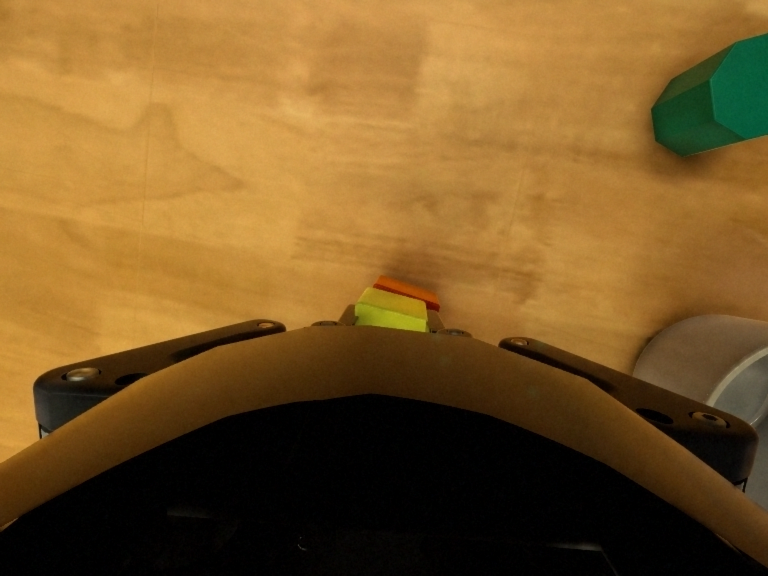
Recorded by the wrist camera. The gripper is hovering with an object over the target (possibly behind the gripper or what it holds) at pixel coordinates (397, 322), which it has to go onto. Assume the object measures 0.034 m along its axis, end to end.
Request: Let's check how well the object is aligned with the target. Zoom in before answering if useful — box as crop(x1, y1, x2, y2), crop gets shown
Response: crop(320, 230, 490, 400)
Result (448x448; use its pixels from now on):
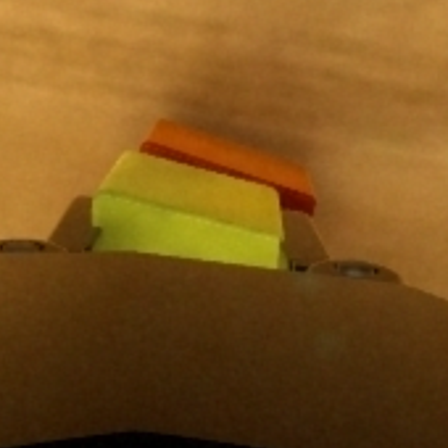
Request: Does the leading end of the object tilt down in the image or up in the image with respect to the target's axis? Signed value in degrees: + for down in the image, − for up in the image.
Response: -1.0
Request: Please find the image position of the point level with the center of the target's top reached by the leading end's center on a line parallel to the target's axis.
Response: [195, 244]
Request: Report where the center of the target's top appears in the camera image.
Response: [204, 242]
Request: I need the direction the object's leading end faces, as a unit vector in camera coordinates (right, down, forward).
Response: [0.07, -0.17, 0.98]
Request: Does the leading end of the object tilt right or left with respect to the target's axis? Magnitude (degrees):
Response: left, 0.6 degrees
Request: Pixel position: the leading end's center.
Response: [195, 246]
